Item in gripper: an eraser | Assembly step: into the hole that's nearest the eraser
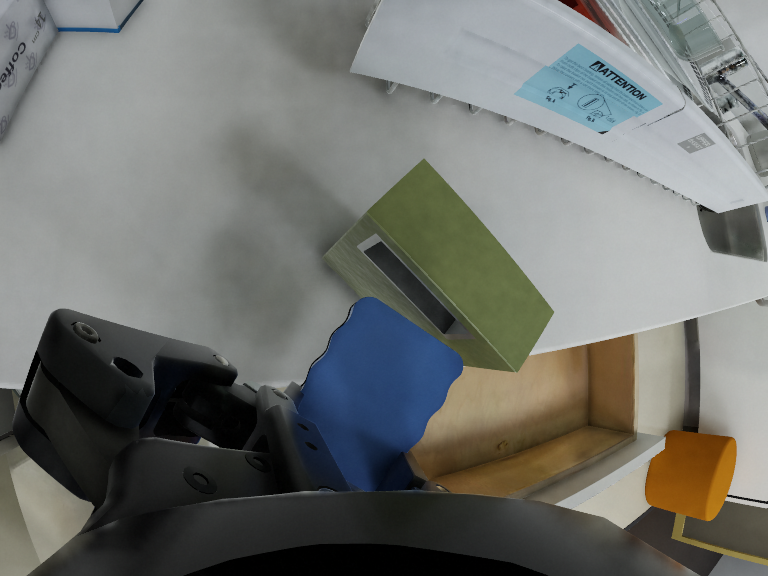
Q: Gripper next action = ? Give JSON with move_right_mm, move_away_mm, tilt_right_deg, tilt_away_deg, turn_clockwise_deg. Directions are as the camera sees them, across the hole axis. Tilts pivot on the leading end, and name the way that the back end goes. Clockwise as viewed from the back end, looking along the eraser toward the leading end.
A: {"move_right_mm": -8.6, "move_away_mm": -5.3, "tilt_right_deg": -7, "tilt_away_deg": -8, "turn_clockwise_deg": 9}

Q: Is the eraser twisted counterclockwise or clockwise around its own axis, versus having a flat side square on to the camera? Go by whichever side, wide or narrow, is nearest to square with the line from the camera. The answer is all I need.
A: Clockwise

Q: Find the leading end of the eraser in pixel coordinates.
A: (413, 326)

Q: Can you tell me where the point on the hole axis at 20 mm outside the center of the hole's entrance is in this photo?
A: (385, 327)

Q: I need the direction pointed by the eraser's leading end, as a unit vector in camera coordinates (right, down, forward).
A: [0.54, -0.81, 0.20]

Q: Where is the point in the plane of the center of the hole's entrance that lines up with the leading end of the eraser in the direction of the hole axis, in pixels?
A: (427, 308)

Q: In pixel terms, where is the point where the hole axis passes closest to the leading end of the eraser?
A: (399, 310)

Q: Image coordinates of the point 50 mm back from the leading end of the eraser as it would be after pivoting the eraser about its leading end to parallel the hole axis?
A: (334, 418)
